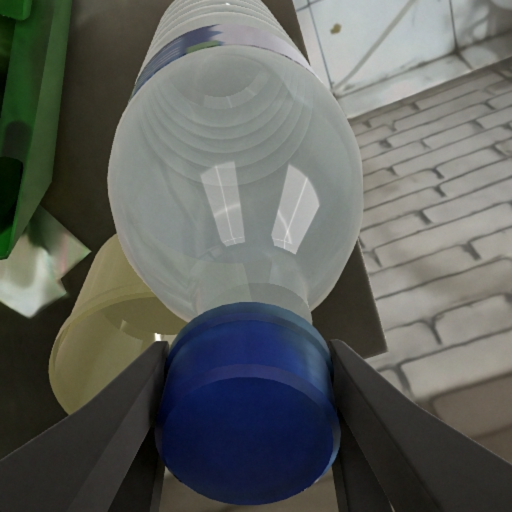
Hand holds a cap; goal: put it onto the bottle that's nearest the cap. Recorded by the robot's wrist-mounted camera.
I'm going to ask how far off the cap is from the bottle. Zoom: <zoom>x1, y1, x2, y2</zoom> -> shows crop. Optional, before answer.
<zoom>130, 230, 400, 500</zoom>
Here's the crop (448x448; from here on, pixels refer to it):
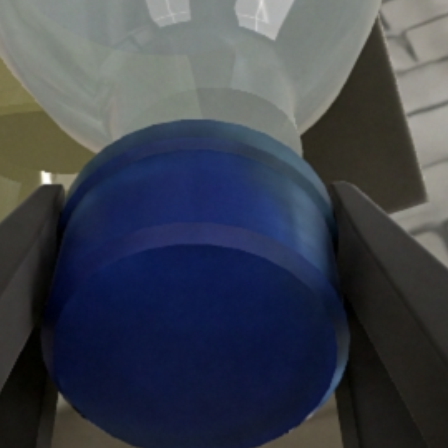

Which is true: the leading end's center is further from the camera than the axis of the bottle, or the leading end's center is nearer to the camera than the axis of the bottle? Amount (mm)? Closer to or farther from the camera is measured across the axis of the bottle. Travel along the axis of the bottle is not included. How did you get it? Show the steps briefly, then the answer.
Leading end at [198, 239], bottle at [208, 164]
Gap along the axis ≈ 11.1 mm
Pushed straight on, it lands at [191, 180]
Its miss has a component of 13.7 px further from the camera
Scale that way ≈ 5.5 px/mm
Offset = 13.7 / 5.5 = 2.5 mm
Answer: Further, 2.5 mm

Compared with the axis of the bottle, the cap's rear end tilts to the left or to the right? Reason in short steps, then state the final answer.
Leading end at [198, 239]
20 mm back along its center line: [194, 358]
If it were straight, that would be at [212, 373]
The difference has a component of 15.2 px to the left
At about 9.31 px/mm, that's 15.2 / 9.31 = 1.6 mm
Its rear end leans asin(1.6 / 20) = 5° that way, so its leading end points to the right
Answer: Left

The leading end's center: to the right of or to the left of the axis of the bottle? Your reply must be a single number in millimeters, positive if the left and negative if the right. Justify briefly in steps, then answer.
Leading end at [198, 239], bottle at [208, 164]
Gap along the axis ≈ 11.1 mm
Pushed straight on, it lands at [191, 180]
Its miss has a component of 18.6 px to the left
Scale that way ≈ 7.27 px/mm
Offset = 18.6 / 7.27 = 2.6 mm
Answer: 2.6

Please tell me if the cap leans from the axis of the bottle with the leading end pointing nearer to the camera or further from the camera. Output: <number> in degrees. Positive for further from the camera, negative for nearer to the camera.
8
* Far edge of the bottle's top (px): [216, 233]
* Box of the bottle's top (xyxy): [112, 87, 302, 233]
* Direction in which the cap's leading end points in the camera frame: [0.01, -0.43, 0.90]
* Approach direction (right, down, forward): [-0.09, -0.54, 0.84]
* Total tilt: 9°
